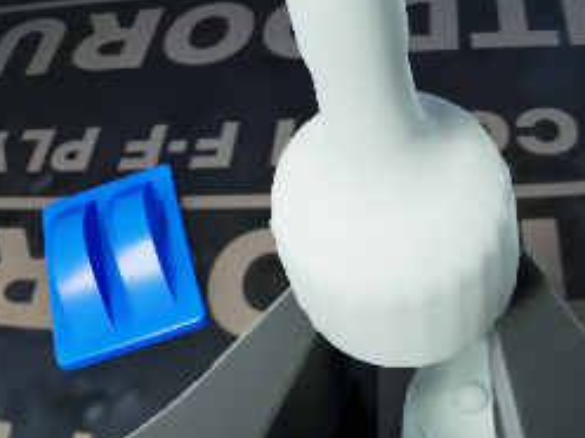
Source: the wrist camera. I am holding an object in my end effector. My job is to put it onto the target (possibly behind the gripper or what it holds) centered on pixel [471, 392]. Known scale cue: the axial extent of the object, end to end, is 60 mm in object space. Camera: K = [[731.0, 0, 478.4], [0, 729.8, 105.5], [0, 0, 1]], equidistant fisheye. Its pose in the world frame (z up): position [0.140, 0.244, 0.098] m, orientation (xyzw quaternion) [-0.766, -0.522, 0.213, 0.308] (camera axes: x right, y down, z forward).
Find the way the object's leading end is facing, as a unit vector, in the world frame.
[-0.07, 0.05, -1.00]

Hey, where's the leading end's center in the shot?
[405, 263]

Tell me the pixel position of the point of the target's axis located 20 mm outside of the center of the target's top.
[468, 309]

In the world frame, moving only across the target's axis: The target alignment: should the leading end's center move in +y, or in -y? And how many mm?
4.3 mm +y

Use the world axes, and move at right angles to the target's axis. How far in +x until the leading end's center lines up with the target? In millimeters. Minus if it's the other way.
+2.6

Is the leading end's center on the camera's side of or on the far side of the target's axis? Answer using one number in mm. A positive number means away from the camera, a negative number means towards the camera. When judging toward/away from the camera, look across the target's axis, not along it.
+1.5

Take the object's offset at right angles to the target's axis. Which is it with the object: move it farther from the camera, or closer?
Move it closer to the camera, 1.5 mm.

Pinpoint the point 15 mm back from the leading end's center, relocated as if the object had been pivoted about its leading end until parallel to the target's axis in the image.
[386, 140]

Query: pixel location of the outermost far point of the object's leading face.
[398, 170]

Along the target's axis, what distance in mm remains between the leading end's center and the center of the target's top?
26.2 mm

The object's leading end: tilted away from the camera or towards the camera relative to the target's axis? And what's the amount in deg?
5° away

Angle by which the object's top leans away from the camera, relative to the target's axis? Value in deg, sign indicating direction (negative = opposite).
-5

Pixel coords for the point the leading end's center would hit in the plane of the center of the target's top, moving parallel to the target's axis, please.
[426, 385]

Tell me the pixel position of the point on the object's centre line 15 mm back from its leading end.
[380, 156]

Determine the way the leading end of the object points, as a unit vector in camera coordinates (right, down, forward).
[0.02, 0.63, 0.78]

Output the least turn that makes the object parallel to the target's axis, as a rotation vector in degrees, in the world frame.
[-3, -4, 0]
